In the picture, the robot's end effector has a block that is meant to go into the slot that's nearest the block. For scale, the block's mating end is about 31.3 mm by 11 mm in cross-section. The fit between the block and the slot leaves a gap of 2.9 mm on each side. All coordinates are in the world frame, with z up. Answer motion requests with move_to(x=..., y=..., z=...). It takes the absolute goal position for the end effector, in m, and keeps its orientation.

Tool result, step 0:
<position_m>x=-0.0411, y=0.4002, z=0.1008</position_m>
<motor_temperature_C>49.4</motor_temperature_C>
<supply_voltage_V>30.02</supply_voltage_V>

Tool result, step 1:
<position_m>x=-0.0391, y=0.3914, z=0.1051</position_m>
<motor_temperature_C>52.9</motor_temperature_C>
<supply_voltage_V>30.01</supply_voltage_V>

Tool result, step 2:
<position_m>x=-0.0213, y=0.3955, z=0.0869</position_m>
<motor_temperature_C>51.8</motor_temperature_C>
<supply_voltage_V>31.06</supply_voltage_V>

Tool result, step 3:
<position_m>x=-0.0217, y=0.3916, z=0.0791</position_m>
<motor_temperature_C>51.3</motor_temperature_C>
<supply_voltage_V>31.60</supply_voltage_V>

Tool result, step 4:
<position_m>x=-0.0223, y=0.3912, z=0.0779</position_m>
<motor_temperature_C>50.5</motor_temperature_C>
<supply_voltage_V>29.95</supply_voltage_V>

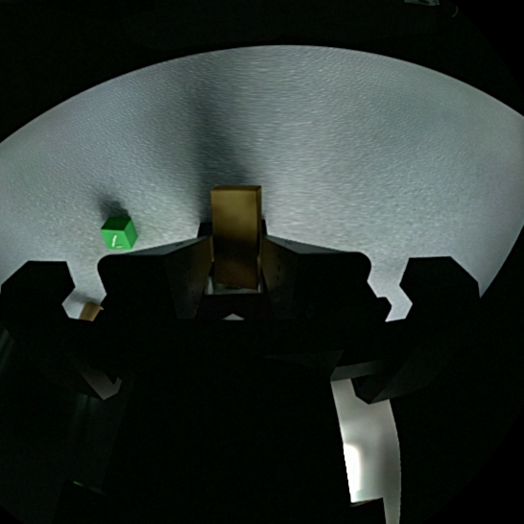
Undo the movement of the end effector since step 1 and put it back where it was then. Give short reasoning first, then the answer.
Now at x=-0.0223, y=0.3912, z=0.0779
Move by x=-0.0168, y=0.0002, z=0.0272
x: -0.0223 - 0.0168 = -0.0391
y: 0.3912 + 0.0002 = 0.3914
z: 0.0779 + 0.0272 = 0.1051
So: move_to(x=-0.0391, y=0.3914, z=0.1051)

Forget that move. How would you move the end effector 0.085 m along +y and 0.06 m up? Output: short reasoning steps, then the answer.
Now at x=-0.0223, y=0.3912, z=0.0779
Move by x=0.0000, y=0.0850, z=0.0600
x: -0.0223 + 0.0000 = -0.0223
y: 0.3912 + 0.0850 = 0.4762
z: 0.0779 + 0.0600 = 0.1379
So: move_to(x=-0.0223, y=0.4762, z=0.1379)
